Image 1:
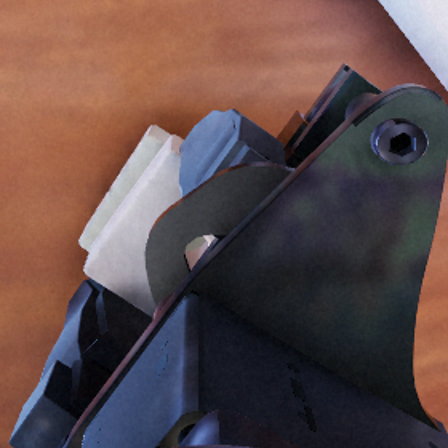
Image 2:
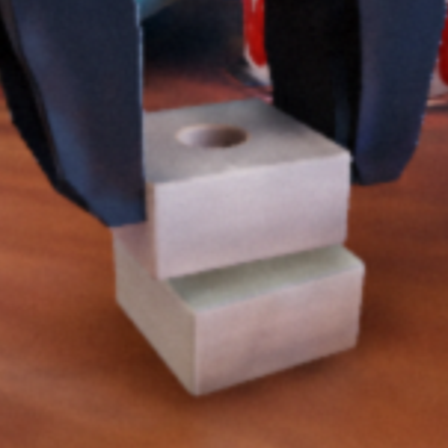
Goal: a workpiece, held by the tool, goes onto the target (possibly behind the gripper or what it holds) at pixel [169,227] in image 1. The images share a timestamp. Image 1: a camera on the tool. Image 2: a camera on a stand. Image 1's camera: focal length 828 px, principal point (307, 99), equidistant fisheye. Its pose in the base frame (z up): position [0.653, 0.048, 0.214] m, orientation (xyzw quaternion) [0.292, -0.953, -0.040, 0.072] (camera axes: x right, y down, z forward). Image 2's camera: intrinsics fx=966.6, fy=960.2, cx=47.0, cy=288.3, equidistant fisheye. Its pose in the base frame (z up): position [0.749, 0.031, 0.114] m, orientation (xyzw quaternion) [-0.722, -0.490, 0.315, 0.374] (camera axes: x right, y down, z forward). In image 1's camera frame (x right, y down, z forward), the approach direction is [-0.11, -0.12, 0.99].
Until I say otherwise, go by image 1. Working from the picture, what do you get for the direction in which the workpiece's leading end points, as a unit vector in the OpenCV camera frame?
[-0.13, -0.18, 0.98]
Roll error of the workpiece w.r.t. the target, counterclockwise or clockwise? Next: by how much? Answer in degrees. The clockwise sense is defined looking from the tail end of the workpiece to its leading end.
2° clockwise
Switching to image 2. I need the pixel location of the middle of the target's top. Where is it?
(234, 241)
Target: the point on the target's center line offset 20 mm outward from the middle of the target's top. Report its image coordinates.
(234, 121)
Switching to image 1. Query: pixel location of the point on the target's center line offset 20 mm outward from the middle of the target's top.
(164, 255)
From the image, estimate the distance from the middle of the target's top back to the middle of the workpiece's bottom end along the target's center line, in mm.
2
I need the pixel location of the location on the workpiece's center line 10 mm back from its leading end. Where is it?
(187, 246)
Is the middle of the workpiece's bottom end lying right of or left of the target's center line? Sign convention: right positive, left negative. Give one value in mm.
4
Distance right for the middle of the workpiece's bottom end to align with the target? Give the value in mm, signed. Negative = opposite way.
-4
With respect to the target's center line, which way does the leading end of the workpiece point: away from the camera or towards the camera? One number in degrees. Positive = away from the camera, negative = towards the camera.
-3
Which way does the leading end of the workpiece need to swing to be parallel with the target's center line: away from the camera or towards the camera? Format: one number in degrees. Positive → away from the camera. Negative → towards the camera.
3
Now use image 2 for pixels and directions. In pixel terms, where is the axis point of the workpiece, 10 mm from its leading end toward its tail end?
(212, 163)
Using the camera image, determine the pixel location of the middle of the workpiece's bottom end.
(212, 223)
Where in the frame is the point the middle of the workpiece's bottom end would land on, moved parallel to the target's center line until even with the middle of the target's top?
(212, 235)
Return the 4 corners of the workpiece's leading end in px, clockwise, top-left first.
(86, 205), (257, 176), (347, 244), (153, 283)
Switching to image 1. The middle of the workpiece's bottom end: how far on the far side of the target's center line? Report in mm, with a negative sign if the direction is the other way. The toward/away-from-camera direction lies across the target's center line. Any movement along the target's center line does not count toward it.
-1
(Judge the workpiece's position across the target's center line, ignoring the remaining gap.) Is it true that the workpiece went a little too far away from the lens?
No
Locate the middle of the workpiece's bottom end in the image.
(187, 229)
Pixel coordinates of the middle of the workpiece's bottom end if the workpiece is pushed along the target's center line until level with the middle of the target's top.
(187, 227)
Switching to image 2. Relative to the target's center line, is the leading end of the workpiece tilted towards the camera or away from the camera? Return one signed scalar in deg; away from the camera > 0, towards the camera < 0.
-3
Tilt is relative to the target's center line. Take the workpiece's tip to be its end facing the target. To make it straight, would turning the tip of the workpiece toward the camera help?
No
